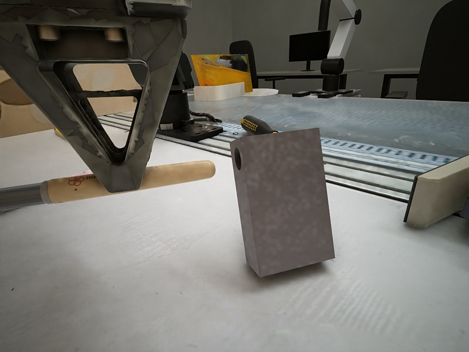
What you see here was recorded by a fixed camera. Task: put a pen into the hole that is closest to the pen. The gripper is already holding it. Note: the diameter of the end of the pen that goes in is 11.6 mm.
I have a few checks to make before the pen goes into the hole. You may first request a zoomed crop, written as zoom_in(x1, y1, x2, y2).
zoom_in(130, 90, 270, 230)
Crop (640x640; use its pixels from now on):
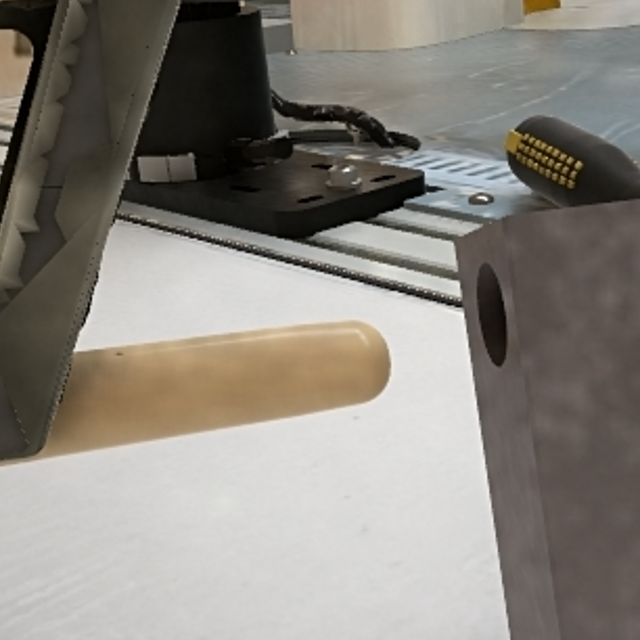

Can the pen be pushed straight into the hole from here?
Not yet. Shift the pen 3.3 mm toward the top of the picture and 8.2 mm nearer to the camera. Then guide it straight in.

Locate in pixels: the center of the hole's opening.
x=491, y=314

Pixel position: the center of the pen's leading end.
x=388, y=357

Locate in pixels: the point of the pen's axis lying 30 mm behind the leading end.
x=137, y=393

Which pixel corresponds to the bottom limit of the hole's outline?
x=499, y=367

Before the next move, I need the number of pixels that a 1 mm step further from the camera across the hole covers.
2.2

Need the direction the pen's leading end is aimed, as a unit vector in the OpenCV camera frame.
[0.96, -0.15, 0.24]

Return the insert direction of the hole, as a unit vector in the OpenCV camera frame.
[0.96, -0.15, 0.23]

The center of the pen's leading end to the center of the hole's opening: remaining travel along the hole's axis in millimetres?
11.6 mm

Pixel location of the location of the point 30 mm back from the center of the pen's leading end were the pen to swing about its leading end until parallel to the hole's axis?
x=137, y=394

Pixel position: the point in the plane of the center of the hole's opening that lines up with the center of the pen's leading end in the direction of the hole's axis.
x=478, y=344
